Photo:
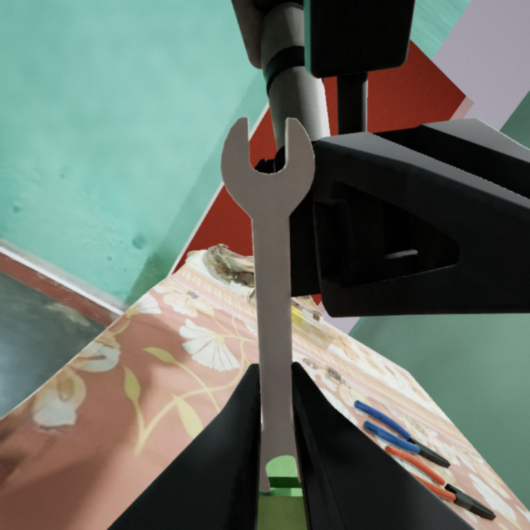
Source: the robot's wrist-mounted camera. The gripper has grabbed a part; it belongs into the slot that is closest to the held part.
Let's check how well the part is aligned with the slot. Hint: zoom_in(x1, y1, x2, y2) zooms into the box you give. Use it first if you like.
zoom_in(100, 230, 400, 530)
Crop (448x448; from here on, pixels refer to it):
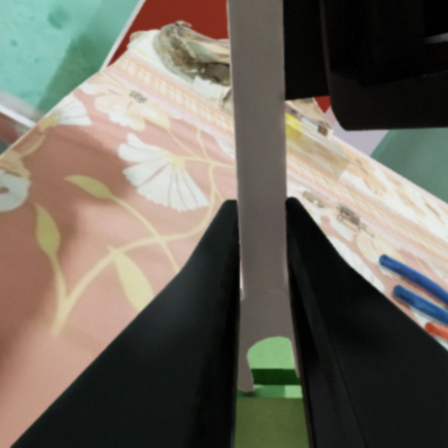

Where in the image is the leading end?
[268, 380]

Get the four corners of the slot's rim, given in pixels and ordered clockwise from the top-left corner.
[249, 368], [351, 369], [356, 386], [249, 384]

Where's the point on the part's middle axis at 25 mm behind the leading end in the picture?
[264, 305]

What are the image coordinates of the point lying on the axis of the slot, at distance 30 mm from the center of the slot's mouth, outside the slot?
[304, 281]

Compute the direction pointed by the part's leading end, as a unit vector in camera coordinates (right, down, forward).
[0.05, 0.97, 0.24]

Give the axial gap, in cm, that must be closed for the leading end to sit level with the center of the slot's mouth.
0.22 cm

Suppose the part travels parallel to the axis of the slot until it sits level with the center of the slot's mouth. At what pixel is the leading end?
[268, 387]

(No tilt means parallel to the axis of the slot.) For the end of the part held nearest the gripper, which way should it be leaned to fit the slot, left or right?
right

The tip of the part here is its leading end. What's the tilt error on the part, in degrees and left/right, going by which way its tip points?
3° right

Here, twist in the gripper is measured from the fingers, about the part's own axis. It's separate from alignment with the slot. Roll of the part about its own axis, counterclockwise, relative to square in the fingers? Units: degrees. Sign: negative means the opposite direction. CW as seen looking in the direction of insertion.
10

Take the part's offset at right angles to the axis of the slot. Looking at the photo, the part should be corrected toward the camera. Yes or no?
No

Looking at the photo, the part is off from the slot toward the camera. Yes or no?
Yes

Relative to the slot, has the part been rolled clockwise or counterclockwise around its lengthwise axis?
counterclockwise

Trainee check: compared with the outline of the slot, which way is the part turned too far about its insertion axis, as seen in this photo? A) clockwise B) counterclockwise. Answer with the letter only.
B

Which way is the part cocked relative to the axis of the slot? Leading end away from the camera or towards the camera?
away

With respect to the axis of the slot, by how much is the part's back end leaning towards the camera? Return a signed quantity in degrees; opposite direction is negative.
6
